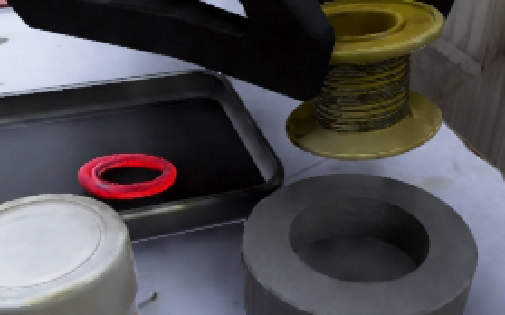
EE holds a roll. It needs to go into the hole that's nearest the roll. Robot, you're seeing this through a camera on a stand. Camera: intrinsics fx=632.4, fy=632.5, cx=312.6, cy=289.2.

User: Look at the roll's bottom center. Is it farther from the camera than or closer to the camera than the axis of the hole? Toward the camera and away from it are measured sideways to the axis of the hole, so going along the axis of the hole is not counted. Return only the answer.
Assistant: Farther

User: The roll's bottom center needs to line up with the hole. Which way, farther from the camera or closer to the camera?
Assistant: Closer

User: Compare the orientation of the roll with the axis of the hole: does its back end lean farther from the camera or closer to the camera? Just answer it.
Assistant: Farther

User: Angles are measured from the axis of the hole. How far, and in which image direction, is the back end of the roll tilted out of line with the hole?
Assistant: 8° to the left

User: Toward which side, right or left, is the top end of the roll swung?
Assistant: left

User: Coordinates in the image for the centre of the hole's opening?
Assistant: (359, 236)

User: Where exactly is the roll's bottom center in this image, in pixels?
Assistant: (362, 124)

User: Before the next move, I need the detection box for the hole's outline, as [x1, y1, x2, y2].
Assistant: [288, 196, 429, 283]

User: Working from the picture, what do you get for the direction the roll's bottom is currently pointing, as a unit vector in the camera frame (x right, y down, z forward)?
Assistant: [0.10, 0.76, 0.64]

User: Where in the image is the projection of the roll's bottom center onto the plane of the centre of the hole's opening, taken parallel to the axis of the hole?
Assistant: (352, 229)
